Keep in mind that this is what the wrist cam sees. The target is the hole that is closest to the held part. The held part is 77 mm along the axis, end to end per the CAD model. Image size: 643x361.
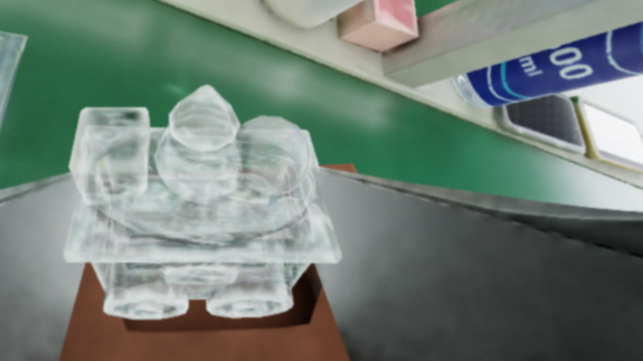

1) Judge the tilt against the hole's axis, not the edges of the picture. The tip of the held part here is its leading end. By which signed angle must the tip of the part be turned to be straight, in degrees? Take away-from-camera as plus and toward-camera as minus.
-10°
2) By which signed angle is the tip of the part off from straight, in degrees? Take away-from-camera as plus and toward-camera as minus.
+10°
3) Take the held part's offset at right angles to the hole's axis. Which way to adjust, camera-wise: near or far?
Near.
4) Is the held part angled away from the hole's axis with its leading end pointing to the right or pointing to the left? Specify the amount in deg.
left, 3°
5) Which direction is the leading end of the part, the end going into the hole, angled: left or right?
left
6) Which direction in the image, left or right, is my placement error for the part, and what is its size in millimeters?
Left, 6 mm
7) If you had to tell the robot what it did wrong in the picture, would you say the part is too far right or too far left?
I'd say it's too far left.
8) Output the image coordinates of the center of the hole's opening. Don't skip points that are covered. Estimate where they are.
(214, 265)
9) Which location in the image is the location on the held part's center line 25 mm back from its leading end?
(196, 223)
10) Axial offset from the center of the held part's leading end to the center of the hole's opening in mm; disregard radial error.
4 mm
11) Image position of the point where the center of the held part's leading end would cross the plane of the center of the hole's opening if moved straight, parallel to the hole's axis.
(196, 263)
